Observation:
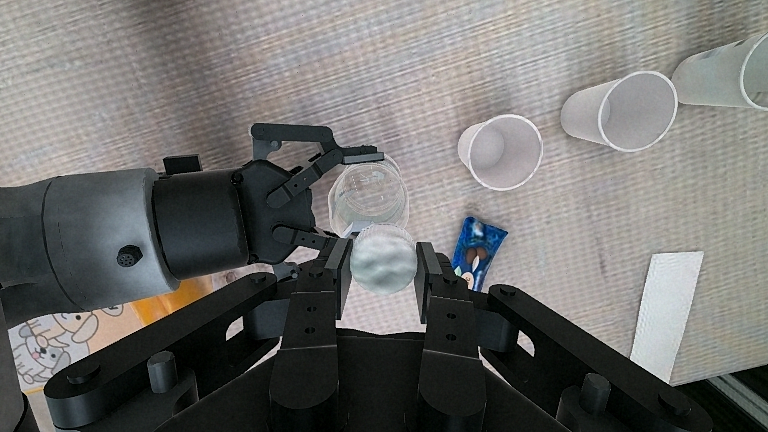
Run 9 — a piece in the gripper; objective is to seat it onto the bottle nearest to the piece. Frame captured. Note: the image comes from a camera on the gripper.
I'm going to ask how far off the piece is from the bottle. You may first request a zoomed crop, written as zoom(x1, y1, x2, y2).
zoom(290, 180, 430, 320)
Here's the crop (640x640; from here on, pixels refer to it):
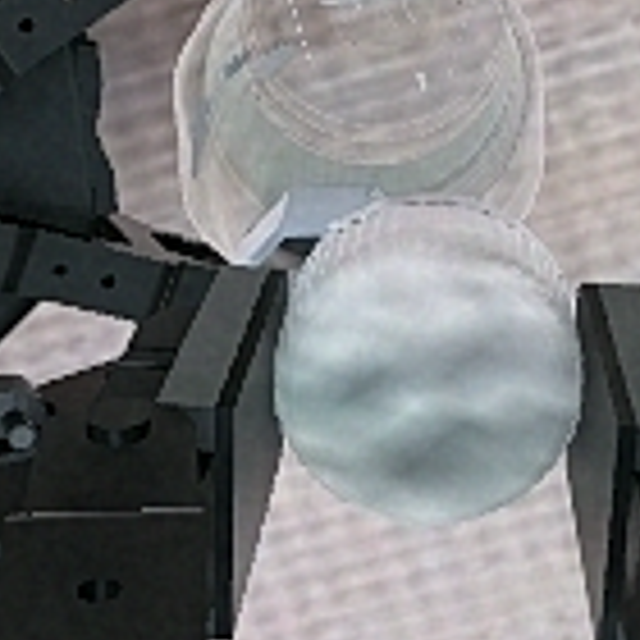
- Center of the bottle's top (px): [331, 322]
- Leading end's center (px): [430, 326]
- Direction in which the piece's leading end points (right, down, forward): [0.02, -0.29, 0.96]
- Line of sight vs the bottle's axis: 23°
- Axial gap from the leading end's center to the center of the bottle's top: 0.0056 m
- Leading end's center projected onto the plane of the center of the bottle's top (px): [430, 307]

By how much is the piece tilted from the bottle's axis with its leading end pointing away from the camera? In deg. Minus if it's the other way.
-1

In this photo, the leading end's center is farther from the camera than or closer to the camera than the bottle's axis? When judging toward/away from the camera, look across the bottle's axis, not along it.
Closer

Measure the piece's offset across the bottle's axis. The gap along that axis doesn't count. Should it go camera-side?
No.
